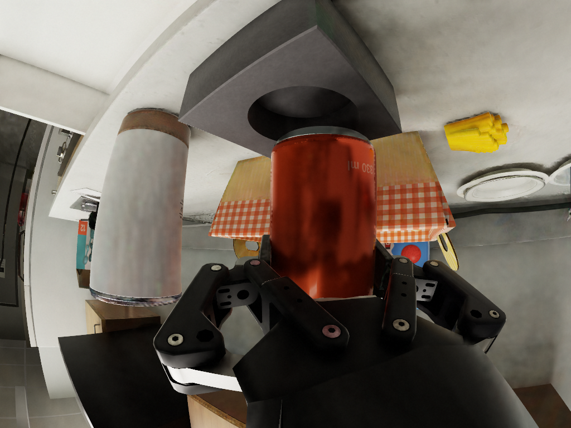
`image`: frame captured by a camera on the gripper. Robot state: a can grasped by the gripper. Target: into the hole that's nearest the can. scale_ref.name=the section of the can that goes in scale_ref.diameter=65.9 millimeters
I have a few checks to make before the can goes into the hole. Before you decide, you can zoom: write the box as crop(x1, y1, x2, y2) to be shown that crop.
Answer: crop(190, 20, 530, 360)
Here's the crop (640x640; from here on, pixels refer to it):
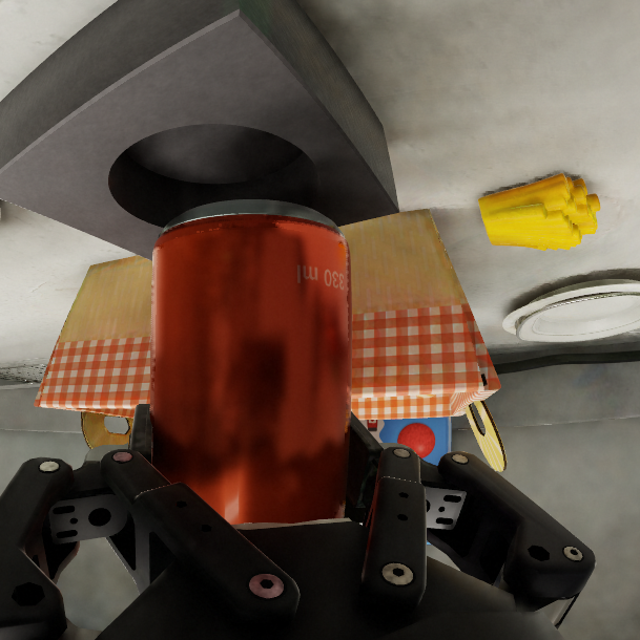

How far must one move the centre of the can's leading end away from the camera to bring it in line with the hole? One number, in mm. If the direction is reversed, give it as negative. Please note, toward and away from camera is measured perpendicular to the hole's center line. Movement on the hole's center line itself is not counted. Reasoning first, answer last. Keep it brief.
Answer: Leading end at (251, 224), hole at (214, 189)
Gap along the axis ≈ 6.5 mm
Pushed straight in, it lands at (250, 207)
Its miss has a component of 18.6 px further from the camera
Scale that way ≈ 1.49 px/mm
Offset = 18.6 / 1.49 = 12.5 mm
Answer: -12.5

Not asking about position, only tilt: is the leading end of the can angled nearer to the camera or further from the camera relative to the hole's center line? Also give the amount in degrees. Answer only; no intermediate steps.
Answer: Nearer, 10 degrees
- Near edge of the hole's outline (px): (207, 123)
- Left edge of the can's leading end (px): (170, 225)
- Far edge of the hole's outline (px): (217, 234)
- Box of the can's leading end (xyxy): [170, 196, 331, 244]
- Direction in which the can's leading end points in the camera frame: [0.01, -1.00, 0.00]
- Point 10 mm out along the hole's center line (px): (214, 216)
